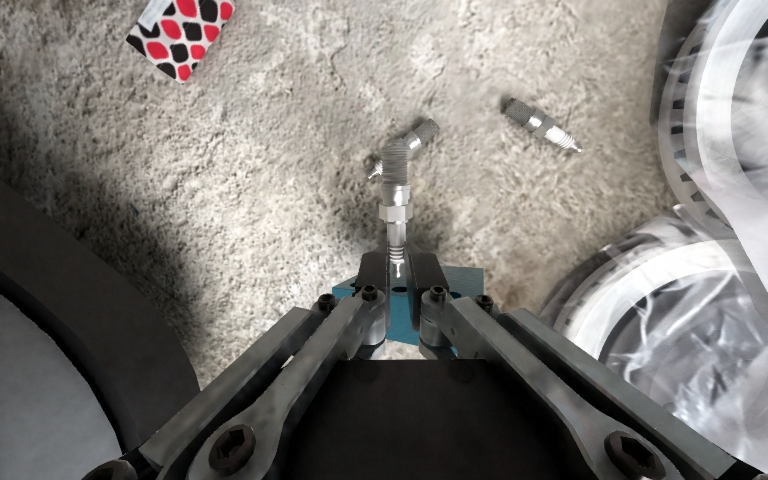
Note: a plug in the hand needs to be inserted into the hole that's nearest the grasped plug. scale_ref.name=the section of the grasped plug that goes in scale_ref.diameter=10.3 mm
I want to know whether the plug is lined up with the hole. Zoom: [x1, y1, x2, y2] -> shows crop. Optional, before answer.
[330, 200, 440, 310]
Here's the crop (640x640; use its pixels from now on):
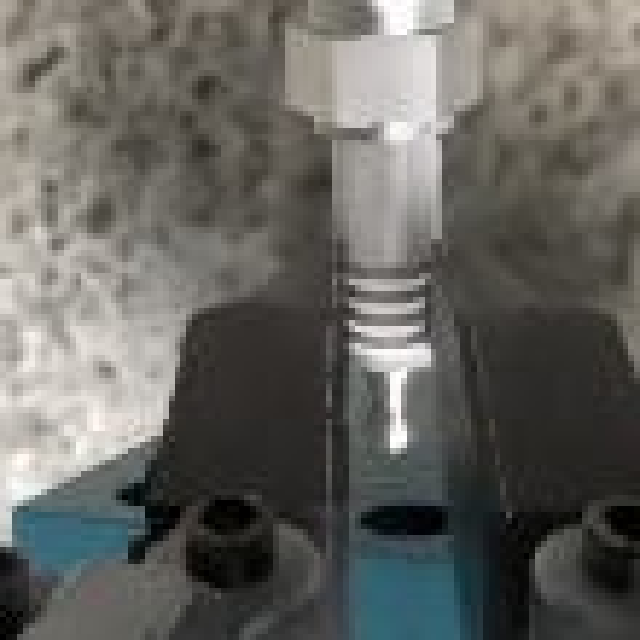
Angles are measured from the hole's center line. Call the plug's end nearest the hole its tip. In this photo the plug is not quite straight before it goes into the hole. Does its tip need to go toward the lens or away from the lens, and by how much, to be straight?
Toward the lens, 13°
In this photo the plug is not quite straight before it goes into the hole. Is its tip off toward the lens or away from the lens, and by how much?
Away from the lens, 13°
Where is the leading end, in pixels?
(392, 437)
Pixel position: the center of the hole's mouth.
(409, 520)
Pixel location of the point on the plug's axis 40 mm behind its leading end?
(382, 62)
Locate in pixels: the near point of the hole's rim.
(410, 538)
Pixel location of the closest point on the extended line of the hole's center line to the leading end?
(407, 436)
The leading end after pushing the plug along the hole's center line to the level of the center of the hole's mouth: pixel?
(394, 520)
